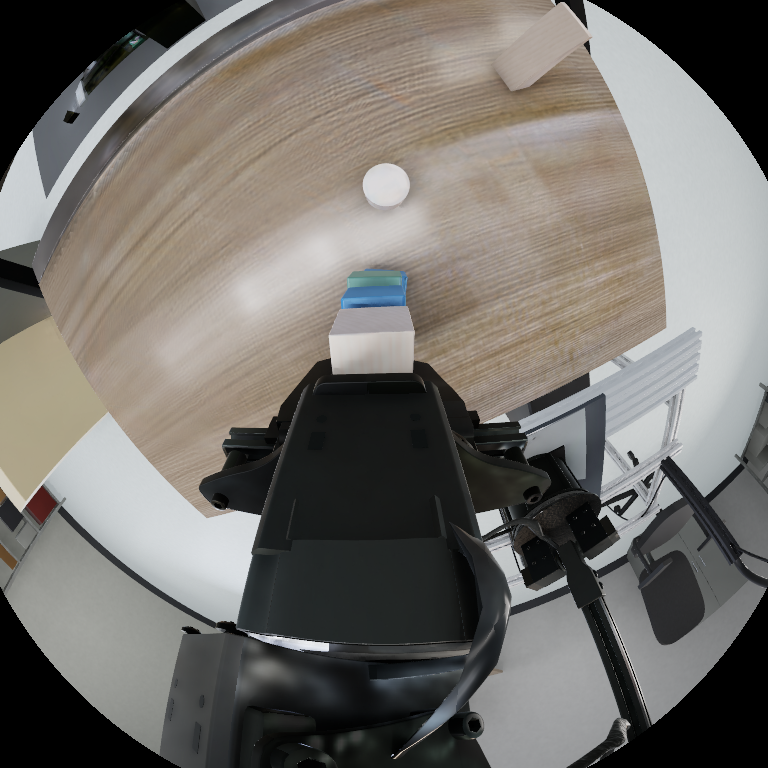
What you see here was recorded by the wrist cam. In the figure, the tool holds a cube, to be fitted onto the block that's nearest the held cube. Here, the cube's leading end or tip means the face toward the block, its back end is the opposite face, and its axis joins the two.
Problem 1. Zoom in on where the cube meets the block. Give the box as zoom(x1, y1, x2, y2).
zoom(250, 260, 500, 510)
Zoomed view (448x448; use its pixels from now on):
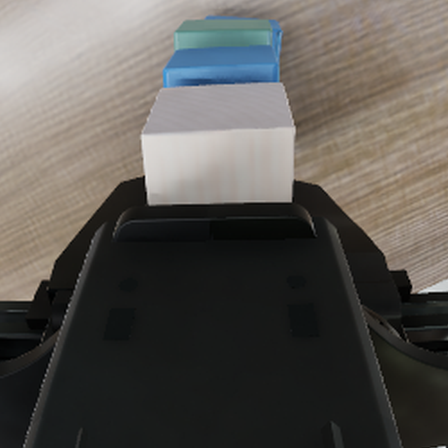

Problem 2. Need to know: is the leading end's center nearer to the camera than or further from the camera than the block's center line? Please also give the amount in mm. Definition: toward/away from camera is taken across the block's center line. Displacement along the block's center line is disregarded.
Further, 2.1 mm

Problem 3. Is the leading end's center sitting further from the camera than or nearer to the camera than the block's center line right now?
Further

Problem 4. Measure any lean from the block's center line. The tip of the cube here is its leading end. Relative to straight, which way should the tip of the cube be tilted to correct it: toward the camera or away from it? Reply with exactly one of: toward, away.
away

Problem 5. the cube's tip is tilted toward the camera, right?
yes

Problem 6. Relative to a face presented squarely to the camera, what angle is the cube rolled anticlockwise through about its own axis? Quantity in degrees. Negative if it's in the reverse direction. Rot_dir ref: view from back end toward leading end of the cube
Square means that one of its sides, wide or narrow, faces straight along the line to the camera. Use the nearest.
3
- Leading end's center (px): (224, 193)
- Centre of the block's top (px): (224, 179)
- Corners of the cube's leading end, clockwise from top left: (159, 84), (283, 82), (277, 282), (177, 284)
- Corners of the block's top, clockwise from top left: (160, 67), (280, 63), (277, 274), (177, 277)
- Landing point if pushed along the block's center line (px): (224, 186)
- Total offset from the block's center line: 2.1 mm
